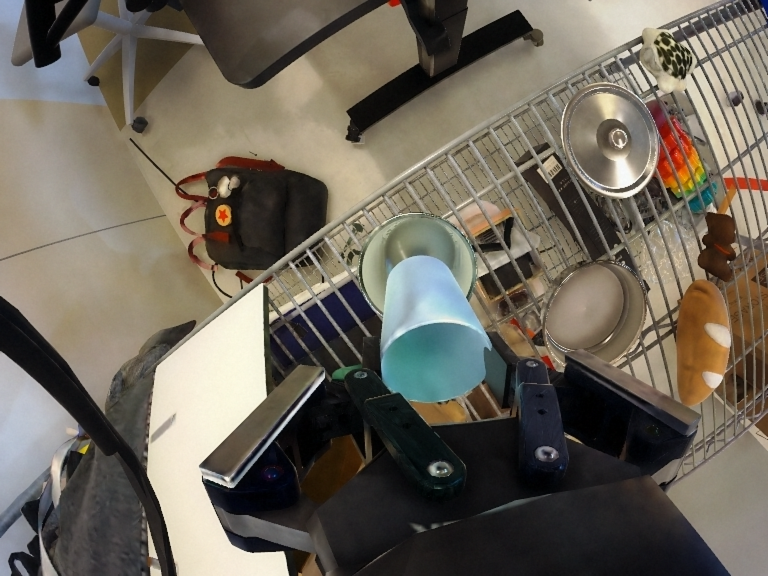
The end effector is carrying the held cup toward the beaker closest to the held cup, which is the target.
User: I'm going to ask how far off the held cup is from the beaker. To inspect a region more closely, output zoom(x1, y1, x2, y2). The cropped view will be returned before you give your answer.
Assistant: zoom(280, 110, 560, 390)
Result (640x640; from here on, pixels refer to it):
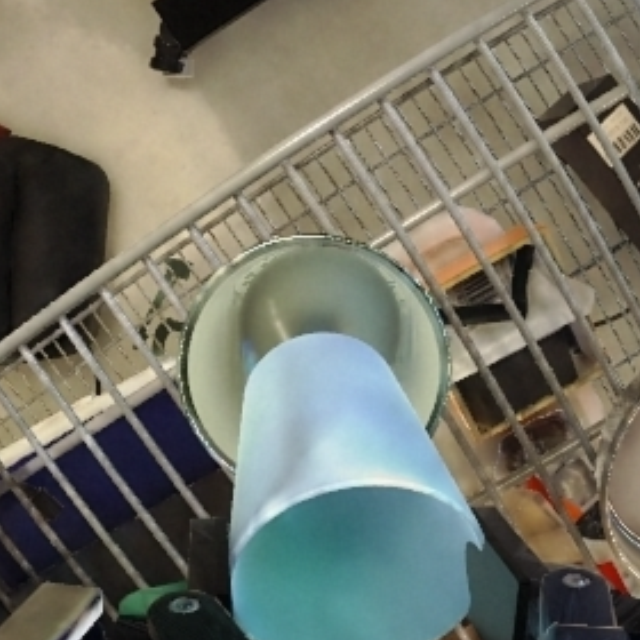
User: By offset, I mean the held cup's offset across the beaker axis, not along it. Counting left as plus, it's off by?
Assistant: -2.5 mm
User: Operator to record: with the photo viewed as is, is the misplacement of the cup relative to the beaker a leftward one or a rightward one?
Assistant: Rightward
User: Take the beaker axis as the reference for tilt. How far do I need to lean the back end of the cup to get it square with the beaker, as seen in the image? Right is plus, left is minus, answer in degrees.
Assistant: -10°
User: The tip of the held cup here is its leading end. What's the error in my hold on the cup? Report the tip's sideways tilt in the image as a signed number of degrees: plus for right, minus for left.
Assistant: -10°
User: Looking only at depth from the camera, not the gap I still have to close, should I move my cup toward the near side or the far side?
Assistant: Toward the near side.
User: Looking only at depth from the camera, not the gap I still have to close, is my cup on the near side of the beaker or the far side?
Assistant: It's on the far side.
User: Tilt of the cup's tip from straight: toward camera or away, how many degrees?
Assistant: Toward, 15°
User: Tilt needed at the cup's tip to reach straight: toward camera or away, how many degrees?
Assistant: Away, 15°
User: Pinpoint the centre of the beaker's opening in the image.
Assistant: [313, 373]
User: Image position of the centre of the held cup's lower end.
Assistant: [319, 397]
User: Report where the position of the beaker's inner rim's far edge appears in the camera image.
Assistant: [299, 496]
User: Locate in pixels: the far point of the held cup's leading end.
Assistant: [309, 459]
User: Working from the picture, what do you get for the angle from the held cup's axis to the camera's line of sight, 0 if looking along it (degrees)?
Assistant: 33
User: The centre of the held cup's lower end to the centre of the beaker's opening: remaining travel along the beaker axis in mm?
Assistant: Hard to tell from nearly end-on: roughly 2 to 25 mm. A look from the side would settle it.
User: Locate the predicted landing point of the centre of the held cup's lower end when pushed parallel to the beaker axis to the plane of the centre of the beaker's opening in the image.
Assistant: [320, 389]
